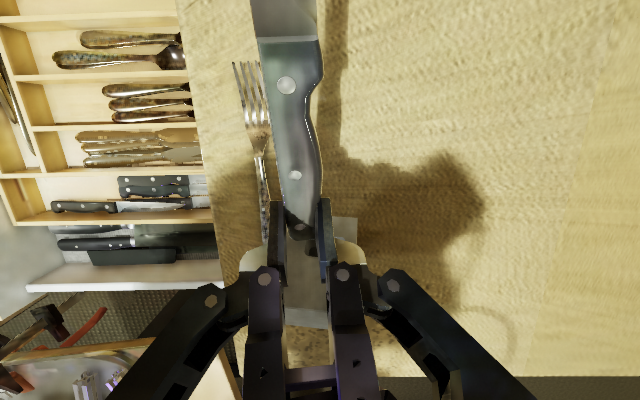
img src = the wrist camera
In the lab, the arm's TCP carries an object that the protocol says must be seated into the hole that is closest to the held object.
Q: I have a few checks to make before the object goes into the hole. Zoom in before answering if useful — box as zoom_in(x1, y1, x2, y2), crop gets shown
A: zoom_in(230, 110, 410, 290)
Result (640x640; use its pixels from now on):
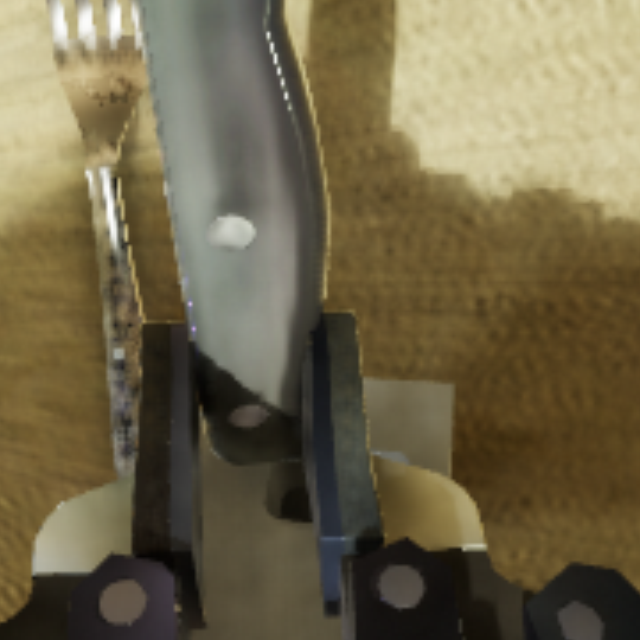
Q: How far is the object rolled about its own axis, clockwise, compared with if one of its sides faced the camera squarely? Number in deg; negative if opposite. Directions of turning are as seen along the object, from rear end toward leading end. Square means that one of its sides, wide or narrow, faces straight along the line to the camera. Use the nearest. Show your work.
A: Across its leading end, its midline runs from (230,445) to (313,436)
Square to the camera, that would run from (230,444) to (314,437)
So it's rolled about 2° counterclockwise
Answer: -2
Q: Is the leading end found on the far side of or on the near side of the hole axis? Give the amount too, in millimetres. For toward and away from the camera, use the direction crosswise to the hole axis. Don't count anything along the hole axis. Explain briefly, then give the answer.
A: Leading end at (272,441), hole at (338,484)
Gap along the axis ≈ 12.5 mm
Pushed straight in, it lands at (280,477)
Its miss has a component of 17.7 px to the far side
Scale that way ≈ 4.9 px/mm
Offset = 17.7 / 4.9 = 3.6 mm
Answer: Far side, 3.6 mm
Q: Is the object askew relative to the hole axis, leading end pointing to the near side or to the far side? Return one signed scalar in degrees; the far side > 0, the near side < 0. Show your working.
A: If it were straight, the object would be seen about 32° from end-on
It's seen about 33° from end-on
Its rear end leans 33 - 32 = 1° to the far side, so its leading end points to the near side
Answer: -1
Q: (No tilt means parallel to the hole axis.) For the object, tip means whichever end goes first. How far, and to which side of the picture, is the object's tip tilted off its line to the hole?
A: 4° to the left
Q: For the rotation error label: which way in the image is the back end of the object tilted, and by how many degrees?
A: Right, 4°
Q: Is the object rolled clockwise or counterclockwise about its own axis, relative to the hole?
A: Counterclockwise
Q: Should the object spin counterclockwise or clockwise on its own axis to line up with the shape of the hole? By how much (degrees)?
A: Clockwise, 15°
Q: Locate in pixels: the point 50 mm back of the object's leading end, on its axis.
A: (256,230)
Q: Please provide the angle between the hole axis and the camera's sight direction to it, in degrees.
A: 29°
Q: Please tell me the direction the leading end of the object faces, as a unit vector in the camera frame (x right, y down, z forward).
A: [0.00, 0.64, 0.77]
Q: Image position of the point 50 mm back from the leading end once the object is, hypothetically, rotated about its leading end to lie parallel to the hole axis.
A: (227,237)
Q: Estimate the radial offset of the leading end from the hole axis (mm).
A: 10.7 mm
